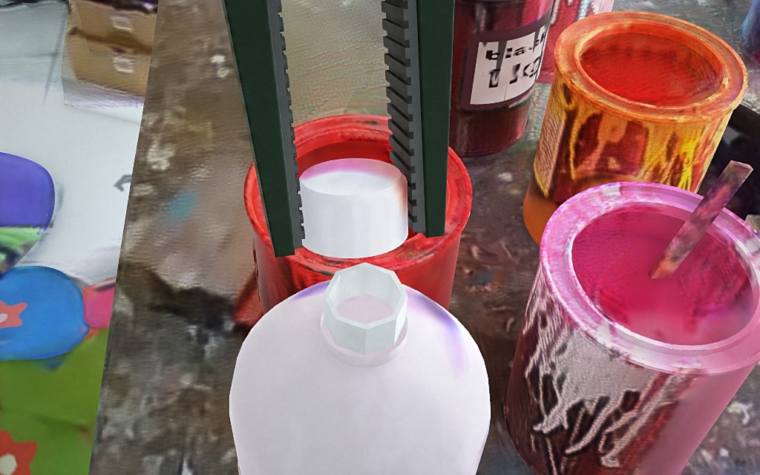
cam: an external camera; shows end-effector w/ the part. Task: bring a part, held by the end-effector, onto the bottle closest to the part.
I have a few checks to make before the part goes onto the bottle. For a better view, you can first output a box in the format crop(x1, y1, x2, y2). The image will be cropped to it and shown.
crop(230, 130, 500, 400)
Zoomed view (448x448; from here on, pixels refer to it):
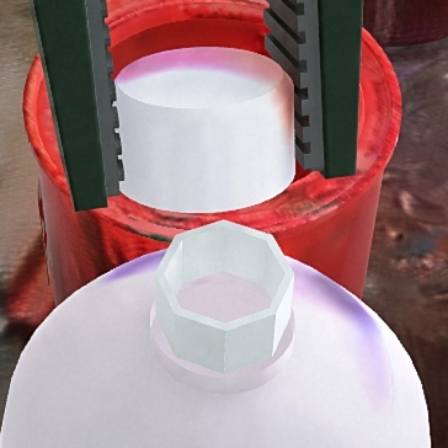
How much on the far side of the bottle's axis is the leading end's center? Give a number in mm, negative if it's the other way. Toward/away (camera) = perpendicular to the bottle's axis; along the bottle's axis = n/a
4.7
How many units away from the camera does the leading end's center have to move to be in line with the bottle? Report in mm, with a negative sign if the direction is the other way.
-4.7
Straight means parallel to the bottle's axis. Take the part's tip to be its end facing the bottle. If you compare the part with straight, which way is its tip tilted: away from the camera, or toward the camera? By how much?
Toward the camera, 21.1 degrees
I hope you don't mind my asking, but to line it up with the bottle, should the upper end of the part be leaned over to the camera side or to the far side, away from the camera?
Camera side
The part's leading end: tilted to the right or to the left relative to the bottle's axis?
right
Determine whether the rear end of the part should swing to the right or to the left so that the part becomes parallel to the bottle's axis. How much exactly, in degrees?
right, 4.0°
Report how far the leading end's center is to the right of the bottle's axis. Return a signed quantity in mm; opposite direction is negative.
-3.5
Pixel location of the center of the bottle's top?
(224, 273)
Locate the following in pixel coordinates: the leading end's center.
(204, 171)
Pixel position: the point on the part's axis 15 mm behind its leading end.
(199, 81)
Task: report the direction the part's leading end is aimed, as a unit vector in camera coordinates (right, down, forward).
[0.04, 0.89, 0.46]
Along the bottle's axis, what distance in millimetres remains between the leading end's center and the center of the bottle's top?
19.3 mm
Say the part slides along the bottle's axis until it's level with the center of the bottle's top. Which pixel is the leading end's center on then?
(203, 250)
